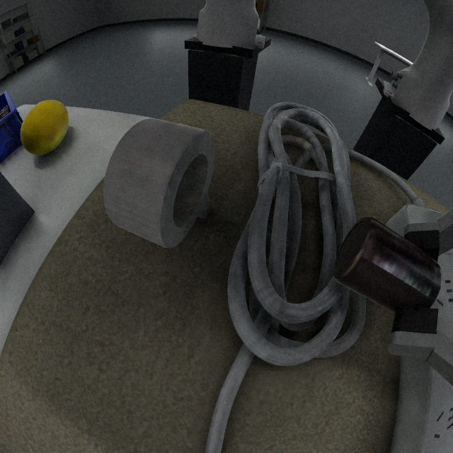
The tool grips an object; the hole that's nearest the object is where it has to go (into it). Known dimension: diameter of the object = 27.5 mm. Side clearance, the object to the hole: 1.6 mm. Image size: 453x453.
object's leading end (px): (350, 247)
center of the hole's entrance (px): (192, 191)
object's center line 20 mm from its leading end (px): (388, 269)
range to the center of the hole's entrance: 8.8 cm
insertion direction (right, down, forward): [-0.93, -0.35, 0.12]
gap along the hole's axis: 64.4 mm
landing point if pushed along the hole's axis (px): (188, 186)
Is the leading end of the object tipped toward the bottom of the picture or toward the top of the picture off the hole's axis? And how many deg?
7° up
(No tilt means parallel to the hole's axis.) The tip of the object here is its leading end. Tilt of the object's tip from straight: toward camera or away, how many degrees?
Away, 5°
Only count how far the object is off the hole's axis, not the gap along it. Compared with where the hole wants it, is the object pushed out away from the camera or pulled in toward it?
Pulled in
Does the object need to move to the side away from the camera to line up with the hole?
Yes
